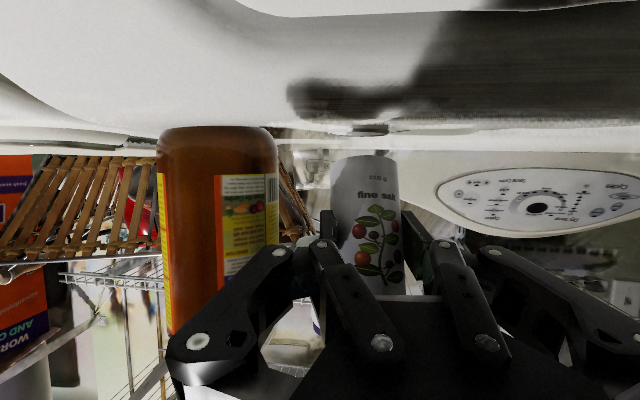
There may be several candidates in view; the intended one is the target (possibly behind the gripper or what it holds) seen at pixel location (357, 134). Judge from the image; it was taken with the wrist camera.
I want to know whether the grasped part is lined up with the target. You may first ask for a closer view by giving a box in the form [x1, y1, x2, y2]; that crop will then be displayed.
[300, 90, 520, 310]
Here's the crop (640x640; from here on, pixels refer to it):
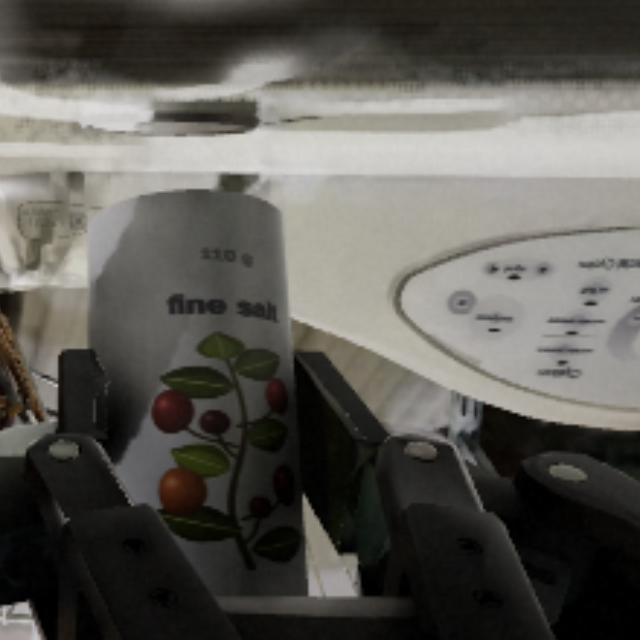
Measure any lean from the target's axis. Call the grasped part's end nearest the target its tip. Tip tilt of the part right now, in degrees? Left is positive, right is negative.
+3.9°
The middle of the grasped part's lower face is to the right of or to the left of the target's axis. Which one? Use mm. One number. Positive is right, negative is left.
4.3
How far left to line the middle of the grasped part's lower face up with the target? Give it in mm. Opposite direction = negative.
4.3
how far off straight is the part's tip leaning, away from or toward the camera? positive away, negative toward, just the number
+22.6°
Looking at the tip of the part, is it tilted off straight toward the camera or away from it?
Away
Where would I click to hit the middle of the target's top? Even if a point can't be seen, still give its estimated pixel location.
[168, 128]
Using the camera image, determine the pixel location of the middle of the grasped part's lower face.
[184, 228]
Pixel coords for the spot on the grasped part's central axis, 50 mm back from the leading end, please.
[192, 469]
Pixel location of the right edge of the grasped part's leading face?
[282, 224]
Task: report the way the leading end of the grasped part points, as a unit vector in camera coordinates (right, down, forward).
[0.00, -0.97, 0.26]
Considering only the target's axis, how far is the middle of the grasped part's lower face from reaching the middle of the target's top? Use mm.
21.7 mm
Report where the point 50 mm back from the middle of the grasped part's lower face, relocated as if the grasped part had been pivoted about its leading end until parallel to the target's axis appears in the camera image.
[174, 459]
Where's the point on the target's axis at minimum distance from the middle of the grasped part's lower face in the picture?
[164, 226]
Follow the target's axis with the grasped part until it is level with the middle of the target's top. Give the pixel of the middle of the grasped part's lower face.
[188, 122]
